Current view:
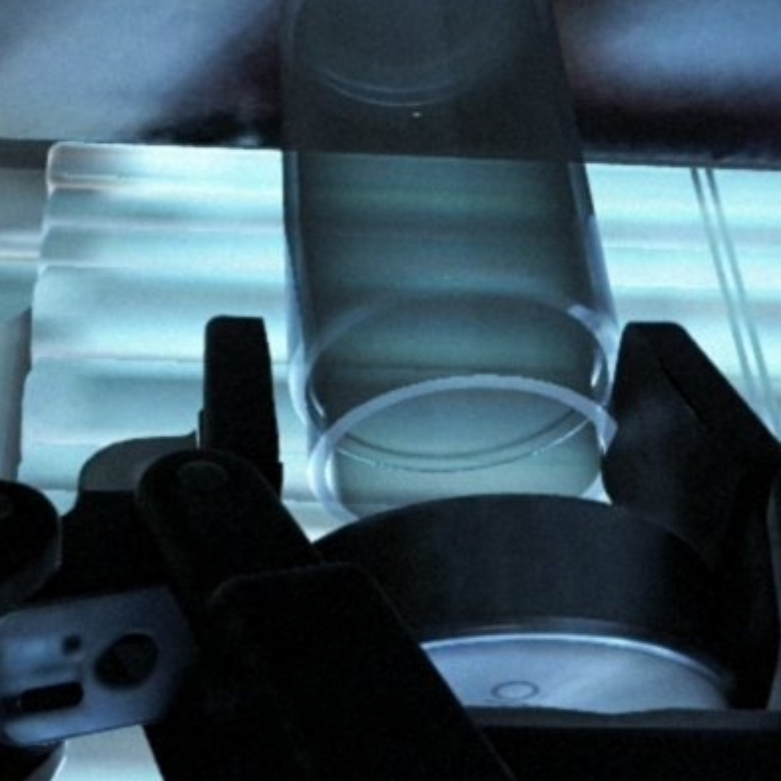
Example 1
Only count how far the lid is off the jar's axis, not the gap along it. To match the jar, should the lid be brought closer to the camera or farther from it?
Farther
